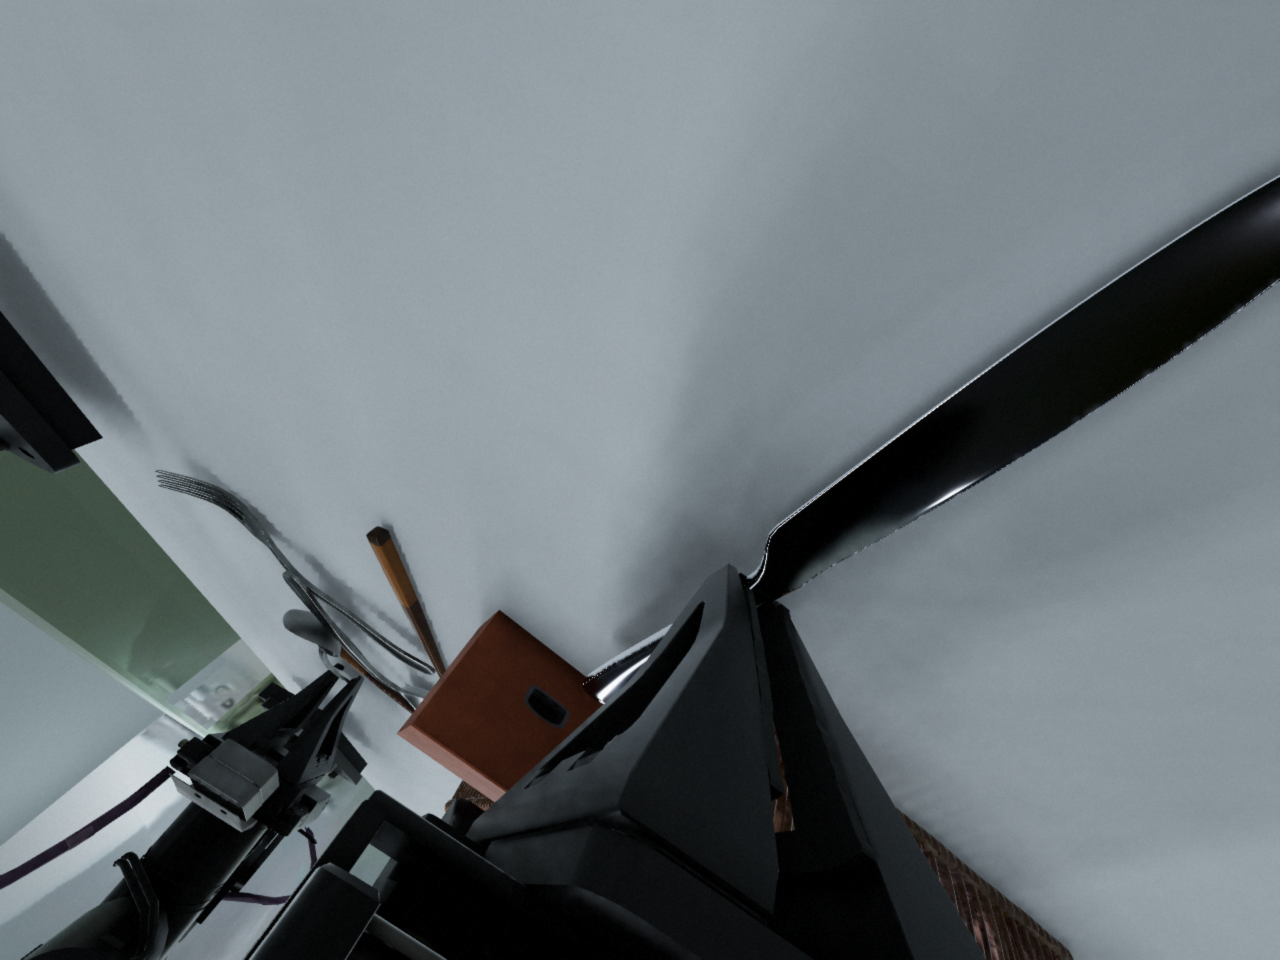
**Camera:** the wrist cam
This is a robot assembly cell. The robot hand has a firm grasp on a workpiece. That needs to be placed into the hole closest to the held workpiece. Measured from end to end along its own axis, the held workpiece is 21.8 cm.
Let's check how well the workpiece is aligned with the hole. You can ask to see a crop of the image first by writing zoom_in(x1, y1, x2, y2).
zoom_in(510, 600, 720, 810)
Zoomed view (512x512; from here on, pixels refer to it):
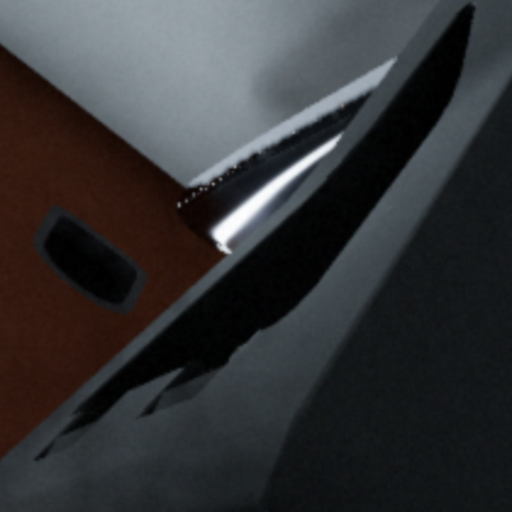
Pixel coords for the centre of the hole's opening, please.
(89, 262)
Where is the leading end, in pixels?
(203, 232)
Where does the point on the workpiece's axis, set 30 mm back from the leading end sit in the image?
(288, 176)
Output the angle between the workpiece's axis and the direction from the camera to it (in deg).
30°
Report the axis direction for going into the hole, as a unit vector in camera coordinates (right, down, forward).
[-0.56, 0.50, 0.66]
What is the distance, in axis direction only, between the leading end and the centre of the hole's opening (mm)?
36.4 mm
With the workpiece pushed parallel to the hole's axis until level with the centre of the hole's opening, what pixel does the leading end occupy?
(113, 263)
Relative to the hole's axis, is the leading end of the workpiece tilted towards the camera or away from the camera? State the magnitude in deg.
away, 1°
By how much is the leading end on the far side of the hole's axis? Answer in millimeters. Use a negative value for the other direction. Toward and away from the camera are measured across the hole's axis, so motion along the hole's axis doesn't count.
4.8
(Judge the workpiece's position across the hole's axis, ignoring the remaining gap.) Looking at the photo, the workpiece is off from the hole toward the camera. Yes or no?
No
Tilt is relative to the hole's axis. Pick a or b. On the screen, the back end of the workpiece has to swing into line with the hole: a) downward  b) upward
a
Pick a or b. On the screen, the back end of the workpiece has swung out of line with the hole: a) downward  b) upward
b
